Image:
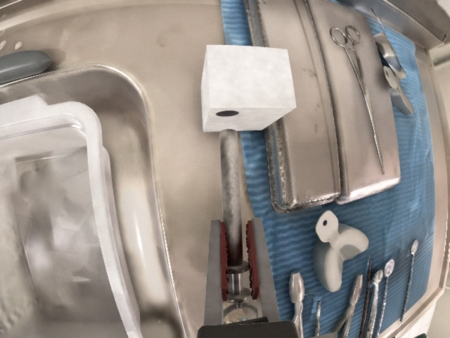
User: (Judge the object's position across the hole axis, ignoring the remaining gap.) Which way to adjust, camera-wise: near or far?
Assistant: Near.

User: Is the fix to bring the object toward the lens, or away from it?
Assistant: Toward the lens, 8.2 mm.

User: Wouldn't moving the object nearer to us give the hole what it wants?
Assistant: Yes

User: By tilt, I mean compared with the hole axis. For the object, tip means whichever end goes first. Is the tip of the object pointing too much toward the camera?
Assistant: No
